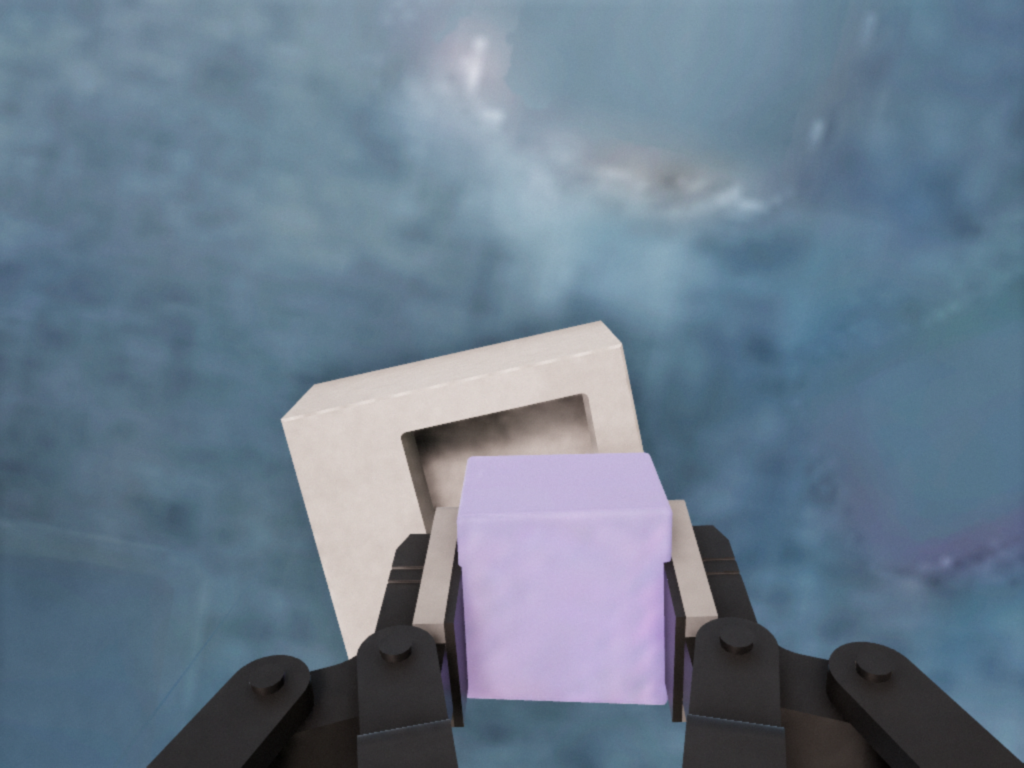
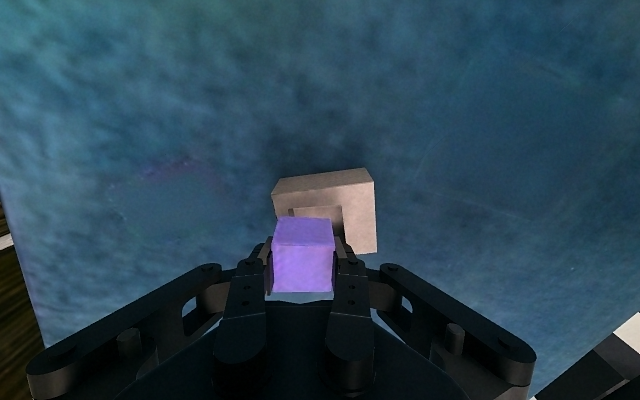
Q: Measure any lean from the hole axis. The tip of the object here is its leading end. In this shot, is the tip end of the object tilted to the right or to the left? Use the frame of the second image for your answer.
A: It's tilted to the left.
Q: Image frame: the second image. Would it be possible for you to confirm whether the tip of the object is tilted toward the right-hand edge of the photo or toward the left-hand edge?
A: It is tilted toward the left-hand edge.
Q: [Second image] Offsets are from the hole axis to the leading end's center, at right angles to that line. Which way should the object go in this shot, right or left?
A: It should go right.
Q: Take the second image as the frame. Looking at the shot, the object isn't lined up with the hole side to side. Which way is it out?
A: Left
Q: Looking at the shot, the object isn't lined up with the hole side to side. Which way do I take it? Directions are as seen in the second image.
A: Right
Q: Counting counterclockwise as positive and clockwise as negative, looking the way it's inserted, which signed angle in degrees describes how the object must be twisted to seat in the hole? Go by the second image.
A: 10.4°
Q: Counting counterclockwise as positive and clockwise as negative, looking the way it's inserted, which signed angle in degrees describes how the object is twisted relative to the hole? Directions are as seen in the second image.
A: -10.4°
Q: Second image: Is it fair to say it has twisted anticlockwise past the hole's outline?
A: No
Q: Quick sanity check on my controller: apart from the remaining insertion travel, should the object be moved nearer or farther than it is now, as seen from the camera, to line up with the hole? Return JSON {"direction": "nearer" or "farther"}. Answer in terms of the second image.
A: {"direction": "farther"}
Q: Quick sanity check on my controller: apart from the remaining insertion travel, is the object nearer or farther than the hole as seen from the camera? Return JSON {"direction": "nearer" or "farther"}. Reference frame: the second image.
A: {"direction": "nearer"}
